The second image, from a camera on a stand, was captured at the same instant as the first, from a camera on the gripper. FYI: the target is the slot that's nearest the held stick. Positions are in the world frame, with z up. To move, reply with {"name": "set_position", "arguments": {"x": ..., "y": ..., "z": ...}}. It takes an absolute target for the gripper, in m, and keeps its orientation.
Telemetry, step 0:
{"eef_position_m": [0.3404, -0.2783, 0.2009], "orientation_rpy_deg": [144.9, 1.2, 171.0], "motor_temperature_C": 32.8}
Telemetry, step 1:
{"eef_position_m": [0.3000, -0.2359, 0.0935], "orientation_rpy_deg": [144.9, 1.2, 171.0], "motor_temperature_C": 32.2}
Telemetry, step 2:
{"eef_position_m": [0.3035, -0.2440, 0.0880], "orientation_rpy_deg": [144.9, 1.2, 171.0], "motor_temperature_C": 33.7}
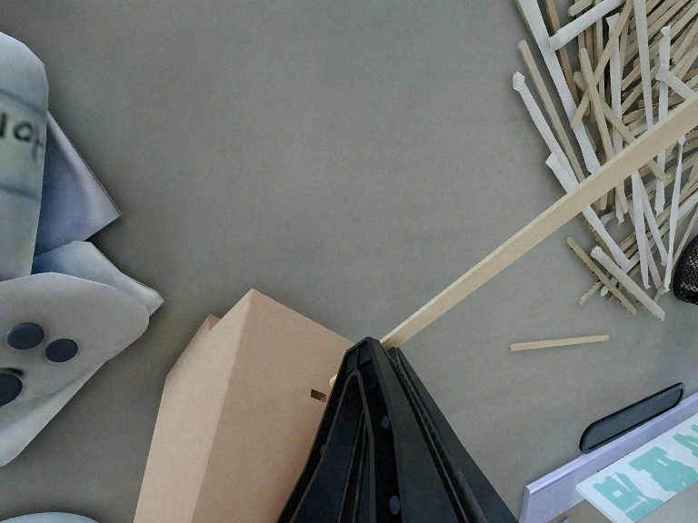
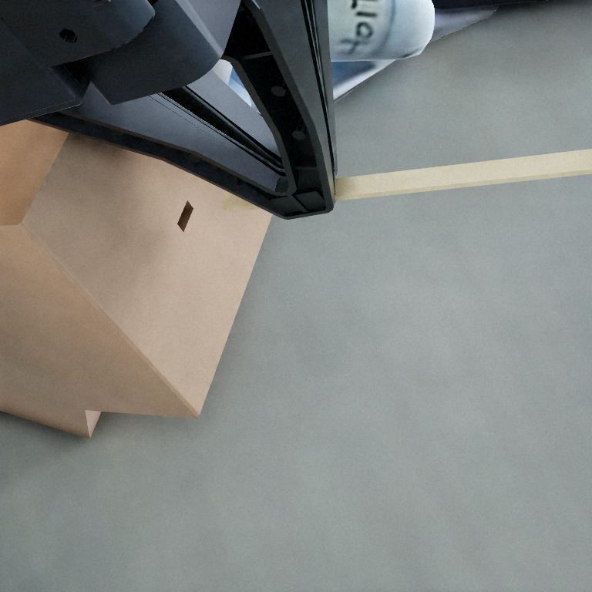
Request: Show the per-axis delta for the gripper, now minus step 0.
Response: [-0.0369, 0.0343, -0.1129]
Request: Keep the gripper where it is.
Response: {"name": "set_position", "arguments": {"x": 0.3035, "y": -0.2440, "z": 0.0880}}
